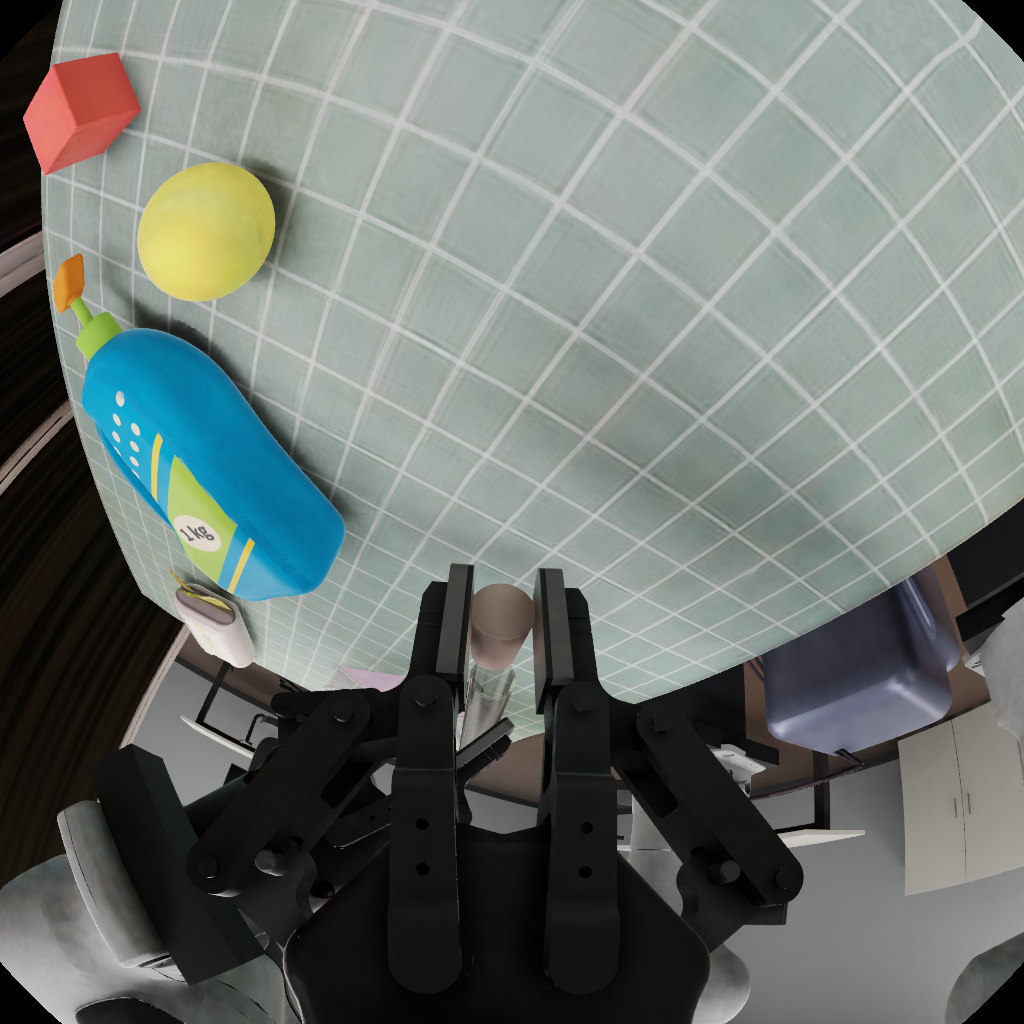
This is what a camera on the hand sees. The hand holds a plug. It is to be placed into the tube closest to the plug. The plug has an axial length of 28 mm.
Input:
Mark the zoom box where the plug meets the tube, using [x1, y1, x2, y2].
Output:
[410, 570, 590, 750]
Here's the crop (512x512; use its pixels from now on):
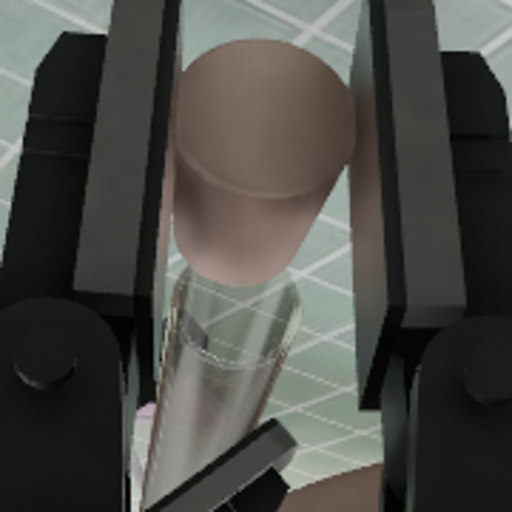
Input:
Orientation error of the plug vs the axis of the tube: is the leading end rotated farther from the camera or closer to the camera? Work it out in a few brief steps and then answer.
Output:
If it were straight, the plug would be seen about 24° from end-on
It's seen about 27° from end-on
Its tail end leans 27 - 24 = 3° farther from the camera, so its leading end points closer to the camera
Final answer: Closer
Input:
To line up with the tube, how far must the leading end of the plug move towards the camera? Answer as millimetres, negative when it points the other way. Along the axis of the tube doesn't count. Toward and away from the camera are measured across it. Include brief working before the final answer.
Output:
Leading end at (236, 230), tube at (236, 305)
Gap along the axis ≈ 35.8 mm
Pushed straight in, it lands at (212, 328)
Its miss has a component of 28.5 px closer to the camera
Scale that way ≈ 6.38 px/mm
Offset = 28.5 / 6.38 = 4.5 mm
Final answer: -4.5
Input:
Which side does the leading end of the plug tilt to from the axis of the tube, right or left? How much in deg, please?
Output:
0°
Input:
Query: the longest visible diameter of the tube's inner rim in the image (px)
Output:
116
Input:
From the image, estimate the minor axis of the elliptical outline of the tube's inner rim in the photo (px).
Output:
105
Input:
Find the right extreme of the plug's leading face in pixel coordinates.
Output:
(299, 246)
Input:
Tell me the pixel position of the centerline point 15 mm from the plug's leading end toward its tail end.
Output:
(250, 171)
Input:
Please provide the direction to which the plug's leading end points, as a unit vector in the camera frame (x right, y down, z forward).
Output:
[-0.14, 0.68, 0.72]
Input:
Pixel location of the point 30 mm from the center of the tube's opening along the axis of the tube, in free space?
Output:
(259, 222)
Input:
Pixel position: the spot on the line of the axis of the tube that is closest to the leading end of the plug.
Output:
(265, 203)
